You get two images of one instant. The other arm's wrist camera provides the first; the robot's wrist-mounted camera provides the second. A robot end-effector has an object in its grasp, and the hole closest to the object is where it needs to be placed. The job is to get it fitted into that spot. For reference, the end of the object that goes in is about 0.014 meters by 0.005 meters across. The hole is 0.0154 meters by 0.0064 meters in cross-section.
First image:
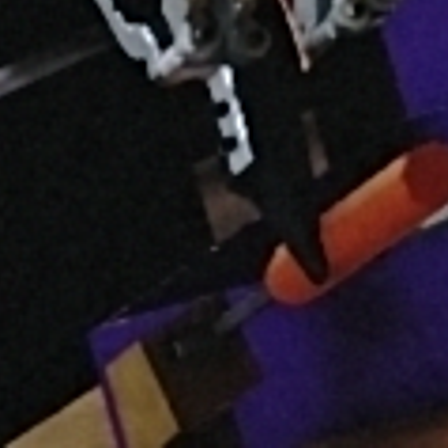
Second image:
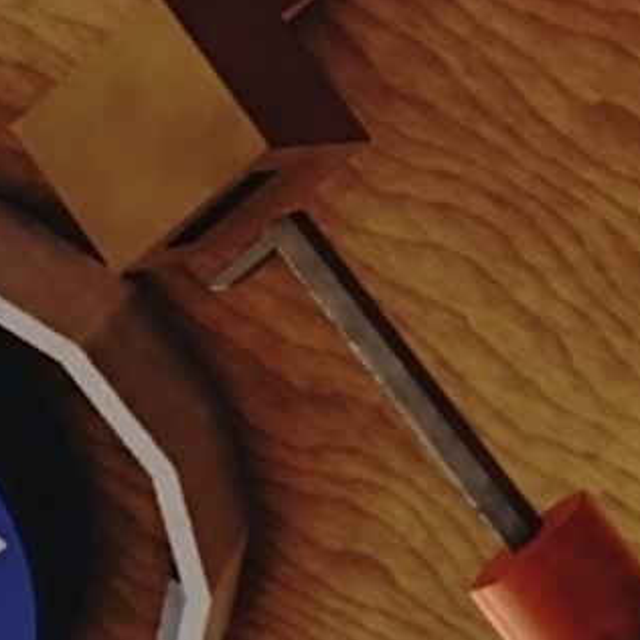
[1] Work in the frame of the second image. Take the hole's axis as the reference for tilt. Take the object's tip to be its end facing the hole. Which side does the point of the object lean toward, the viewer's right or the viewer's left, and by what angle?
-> The viewer's left, 2°
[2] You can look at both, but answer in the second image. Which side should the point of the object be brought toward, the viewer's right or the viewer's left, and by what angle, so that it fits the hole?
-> The viewer's right, 2°
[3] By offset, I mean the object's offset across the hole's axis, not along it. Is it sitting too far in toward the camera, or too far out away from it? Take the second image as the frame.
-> Too far out away from it
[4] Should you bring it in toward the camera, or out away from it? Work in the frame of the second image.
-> In toward the camera
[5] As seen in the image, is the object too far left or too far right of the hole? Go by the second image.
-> Too far right
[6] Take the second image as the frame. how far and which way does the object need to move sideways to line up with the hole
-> 1 mm left
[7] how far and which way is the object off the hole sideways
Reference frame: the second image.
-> 1 mm right
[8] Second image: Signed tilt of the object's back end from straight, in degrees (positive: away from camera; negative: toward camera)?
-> +2°
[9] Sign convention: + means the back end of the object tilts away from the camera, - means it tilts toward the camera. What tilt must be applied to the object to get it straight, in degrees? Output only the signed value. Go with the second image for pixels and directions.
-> -2
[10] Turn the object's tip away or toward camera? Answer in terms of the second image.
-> away
